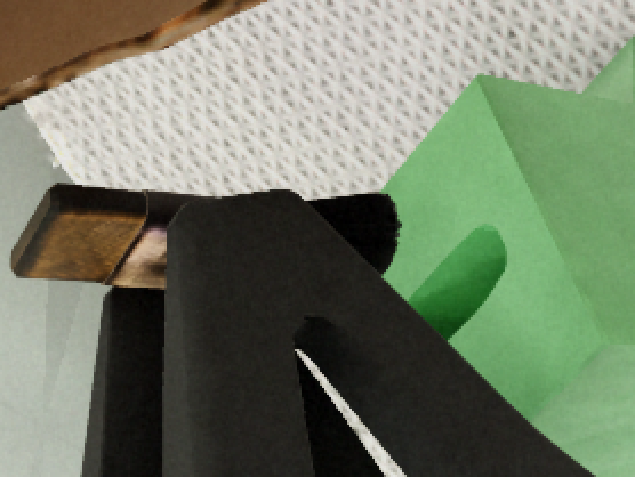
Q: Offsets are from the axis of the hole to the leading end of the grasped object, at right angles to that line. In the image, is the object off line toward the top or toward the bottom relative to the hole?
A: Toward the top
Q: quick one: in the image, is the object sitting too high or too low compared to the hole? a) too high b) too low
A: a
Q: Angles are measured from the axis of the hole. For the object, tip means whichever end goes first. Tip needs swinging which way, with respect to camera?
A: Away from the camera.
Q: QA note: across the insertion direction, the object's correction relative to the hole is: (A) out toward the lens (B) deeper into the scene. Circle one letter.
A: B
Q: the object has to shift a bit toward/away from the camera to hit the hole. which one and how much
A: away, 7 mm
